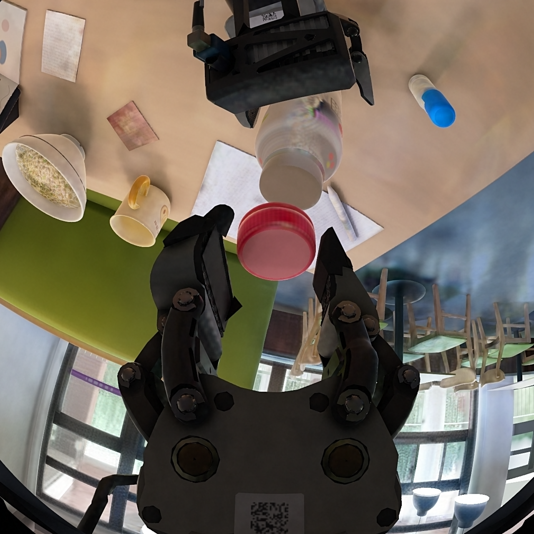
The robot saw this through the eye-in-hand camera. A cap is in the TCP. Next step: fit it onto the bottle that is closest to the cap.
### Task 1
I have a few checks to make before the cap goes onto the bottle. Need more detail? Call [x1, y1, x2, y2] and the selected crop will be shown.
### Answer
[170, 120, 320, 270]
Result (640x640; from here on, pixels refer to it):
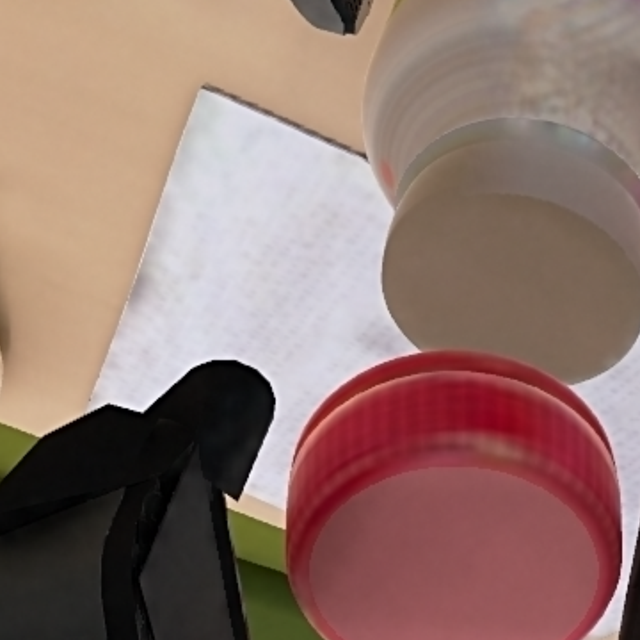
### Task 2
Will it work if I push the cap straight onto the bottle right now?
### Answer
Not yet. Tilt the cap's back end 8.3° left and 15.2° away from the camera, pivoting on its leading end. Move the cap 2.2 mm right and 6.0 mm towards the camera. Then guide it straight on.
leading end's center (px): (453, 485)
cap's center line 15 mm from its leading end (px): (454, 566)
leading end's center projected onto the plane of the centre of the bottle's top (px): (489, 326)
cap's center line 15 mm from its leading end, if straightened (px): (431, 583)
